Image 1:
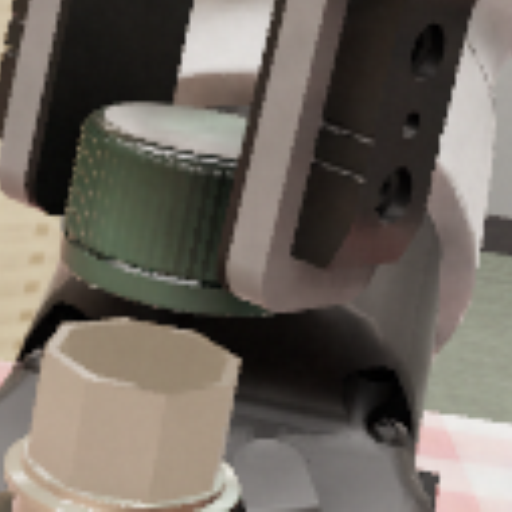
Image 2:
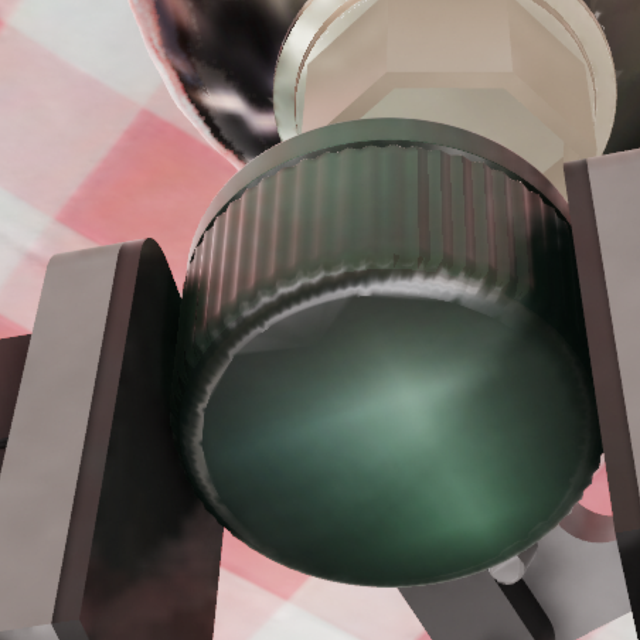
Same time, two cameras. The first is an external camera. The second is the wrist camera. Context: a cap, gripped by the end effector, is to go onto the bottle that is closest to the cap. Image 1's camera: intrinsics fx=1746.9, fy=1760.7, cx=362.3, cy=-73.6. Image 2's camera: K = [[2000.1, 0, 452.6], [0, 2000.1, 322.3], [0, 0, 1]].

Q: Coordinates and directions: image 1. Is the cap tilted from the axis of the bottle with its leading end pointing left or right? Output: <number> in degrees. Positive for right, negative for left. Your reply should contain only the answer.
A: -1

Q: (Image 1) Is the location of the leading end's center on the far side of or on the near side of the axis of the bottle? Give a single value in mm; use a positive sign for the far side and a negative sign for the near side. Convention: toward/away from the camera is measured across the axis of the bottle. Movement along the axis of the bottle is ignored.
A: -3.3

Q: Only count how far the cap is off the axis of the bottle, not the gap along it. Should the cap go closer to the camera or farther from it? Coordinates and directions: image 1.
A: Farther

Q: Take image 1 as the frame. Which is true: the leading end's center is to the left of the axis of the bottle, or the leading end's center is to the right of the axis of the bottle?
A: right

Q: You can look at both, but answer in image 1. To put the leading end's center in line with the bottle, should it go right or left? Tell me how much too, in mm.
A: 2.9 mm left

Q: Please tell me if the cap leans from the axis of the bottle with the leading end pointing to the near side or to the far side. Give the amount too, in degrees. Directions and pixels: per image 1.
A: 1° to the near side
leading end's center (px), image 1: [182, 274]
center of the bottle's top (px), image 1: [144, 354]
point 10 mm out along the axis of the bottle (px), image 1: [157, 274]
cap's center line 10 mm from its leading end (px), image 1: [197, 192]
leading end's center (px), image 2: [390, 287]
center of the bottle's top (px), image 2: [447, 199]
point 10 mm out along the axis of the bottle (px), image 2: [449, 272]
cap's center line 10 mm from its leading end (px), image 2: [389, 373]
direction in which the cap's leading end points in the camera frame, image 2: [-0.02, -0.61, 0.79]
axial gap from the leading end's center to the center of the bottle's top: 11.6 mm
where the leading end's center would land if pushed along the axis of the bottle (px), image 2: [391, 202]
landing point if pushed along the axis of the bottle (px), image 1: [166, 367]
